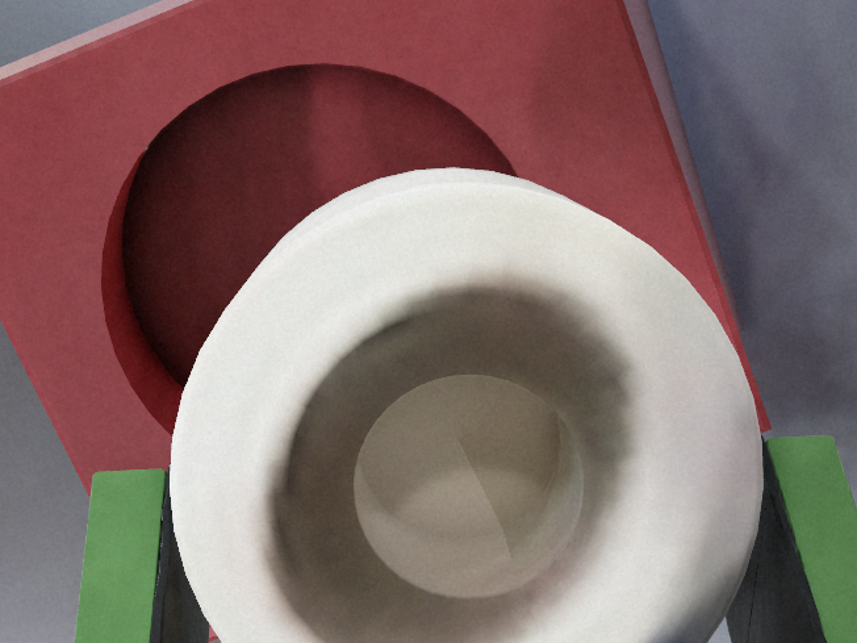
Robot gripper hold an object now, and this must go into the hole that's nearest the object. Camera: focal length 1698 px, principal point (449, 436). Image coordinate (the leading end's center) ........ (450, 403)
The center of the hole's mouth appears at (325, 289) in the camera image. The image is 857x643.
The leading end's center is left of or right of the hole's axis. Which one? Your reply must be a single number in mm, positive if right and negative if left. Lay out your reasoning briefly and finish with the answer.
Leading end at (450, 403), hole at (325, 289)
Gap along the axis ≈ 27.9 mm
Pushed straight in, it lands at (441, 340)
Its miss has a component of 115.1 px right
Scale that way ≈ 7.26 px/mm
Offset = 115.1 / 7.26 = 15.9 mm
So: 15.9
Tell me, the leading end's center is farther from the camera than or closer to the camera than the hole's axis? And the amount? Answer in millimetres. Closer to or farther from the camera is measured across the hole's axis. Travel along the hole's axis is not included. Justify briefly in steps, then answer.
Leading end at (450, 403), hole at (325, 289)
Gap along the axis ≈ 27.9 mm
Pushed straight in, it lands at (441, 340)
Its miss has a component of 53.6 px farther from the camera
Scale that way ≈ 7.02 px/mm
Offset = 53.6 / 7.02 = 7.6 mm
So: 7.6 mm farther
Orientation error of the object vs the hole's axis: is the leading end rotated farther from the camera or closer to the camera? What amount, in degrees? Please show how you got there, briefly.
Leading end at (450, 403)
30 mm back along its center line: (461, 453)
If it were straight, that would be at (462, 491)
The difference has a component of 37.5 px closer to the camera
At about 8.81 px/mm, that's 37.5 / 8.81 = 4.3 mm
Its back end leans asin(4.3 / 30) = 8° that way, so its leading end points farther from the camera
So: 8° farther
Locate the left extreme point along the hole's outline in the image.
(101, 294)
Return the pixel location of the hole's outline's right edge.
(547, 285)
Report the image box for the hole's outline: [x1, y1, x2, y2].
[102, 64, 546, 496]
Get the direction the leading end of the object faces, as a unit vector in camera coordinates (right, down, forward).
[-0.04, -0.19, 0.98]
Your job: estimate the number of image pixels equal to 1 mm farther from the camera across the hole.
7.1
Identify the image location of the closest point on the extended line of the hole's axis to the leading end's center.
(319, 346)
